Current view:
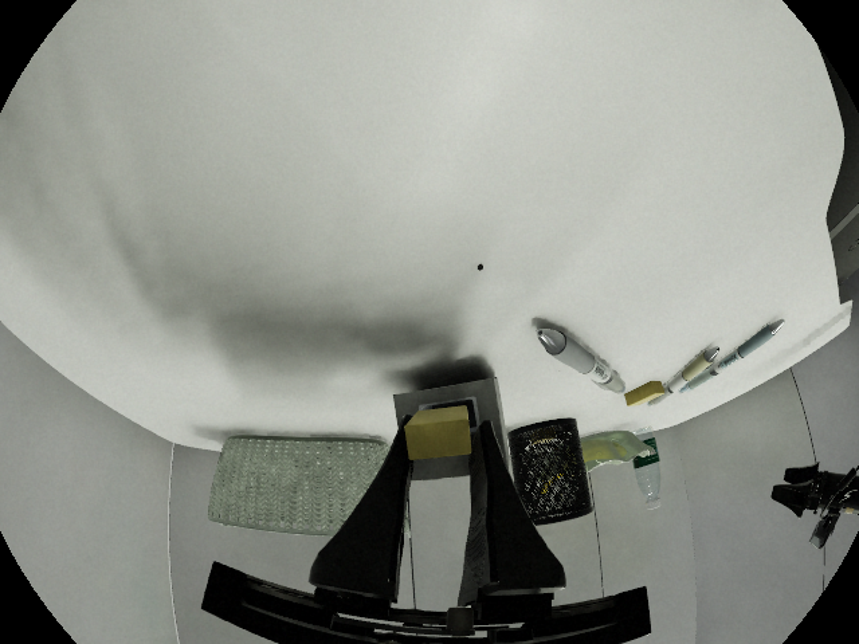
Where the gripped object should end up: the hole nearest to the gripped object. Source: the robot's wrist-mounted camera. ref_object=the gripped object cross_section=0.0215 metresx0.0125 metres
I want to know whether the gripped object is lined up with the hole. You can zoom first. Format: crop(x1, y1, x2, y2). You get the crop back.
crop(340, 340, 480, 480)
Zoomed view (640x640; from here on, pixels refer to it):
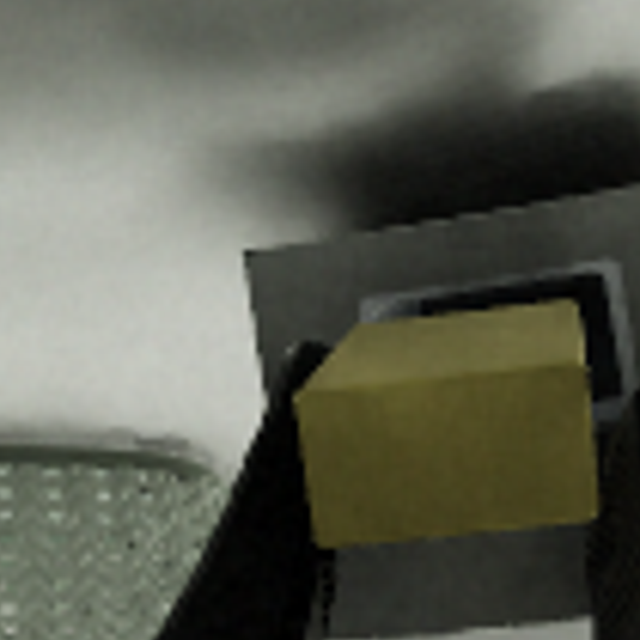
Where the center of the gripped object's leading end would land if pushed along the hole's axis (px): (492, 364)
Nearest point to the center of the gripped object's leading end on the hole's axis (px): (477, 373)

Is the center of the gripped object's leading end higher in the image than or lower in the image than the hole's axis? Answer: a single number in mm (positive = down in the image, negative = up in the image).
0.2
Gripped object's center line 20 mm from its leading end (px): (458, 422)
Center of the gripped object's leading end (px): (471, 375)

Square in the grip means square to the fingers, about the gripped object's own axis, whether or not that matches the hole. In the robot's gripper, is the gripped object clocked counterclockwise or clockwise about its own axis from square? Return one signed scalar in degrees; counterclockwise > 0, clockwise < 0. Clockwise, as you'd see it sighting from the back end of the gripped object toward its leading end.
12

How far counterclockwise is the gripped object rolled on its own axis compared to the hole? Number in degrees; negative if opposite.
-3

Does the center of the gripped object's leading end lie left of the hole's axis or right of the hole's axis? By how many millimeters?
0.6 mm left
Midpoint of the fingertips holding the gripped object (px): (470, 424)

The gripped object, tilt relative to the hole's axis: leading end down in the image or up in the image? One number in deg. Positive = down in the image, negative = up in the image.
-5

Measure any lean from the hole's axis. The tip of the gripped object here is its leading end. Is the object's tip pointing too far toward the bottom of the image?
No

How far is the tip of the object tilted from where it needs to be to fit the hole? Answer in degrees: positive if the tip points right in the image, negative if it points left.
-9°

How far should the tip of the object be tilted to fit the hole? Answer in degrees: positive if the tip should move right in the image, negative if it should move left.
+9°
